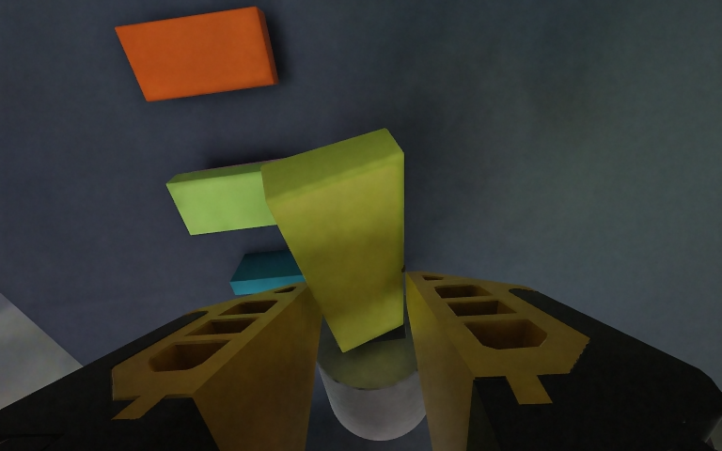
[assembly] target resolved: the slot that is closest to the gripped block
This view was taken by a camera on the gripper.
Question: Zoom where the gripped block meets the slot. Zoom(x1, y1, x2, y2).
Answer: zoom(200, 70, 570, 440)
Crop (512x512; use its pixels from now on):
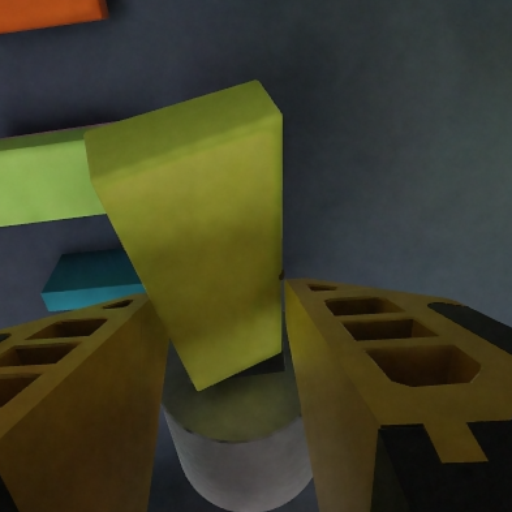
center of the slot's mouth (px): [237, 359]
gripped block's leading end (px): [234, 355]
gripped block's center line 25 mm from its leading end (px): [227, 321]
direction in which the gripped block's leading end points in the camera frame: [0.11, 0.64, 0.76]
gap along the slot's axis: 7 mm
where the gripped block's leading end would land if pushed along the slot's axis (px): [237, 370]
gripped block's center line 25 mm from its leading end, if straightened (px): [225, 298]
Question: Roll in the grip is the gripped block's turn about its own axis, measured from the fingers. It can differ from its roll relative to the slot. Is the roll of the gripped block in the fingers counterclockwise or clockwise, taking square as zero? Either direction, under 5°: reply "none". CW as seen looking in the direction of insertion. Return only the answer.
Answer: counterclockwise
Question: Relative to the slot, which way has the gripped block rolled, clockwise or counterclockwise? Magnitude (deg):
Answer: 18.2° counterclockwise
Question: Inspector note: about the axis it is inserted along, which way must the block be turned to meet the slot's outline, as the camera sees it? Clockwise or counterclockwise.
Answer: clockwise
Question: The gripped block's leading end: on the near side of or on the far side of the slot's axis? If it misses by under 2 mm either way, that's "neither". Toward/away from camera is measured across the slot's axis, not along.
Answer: near side
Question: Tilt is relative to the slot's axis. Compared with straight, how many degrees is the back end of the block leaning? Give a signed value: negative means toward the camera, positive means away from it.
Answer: -18.9°
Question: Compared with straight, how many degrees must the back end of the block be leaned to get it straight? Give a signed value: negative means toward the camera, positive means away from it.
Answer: +18.9°
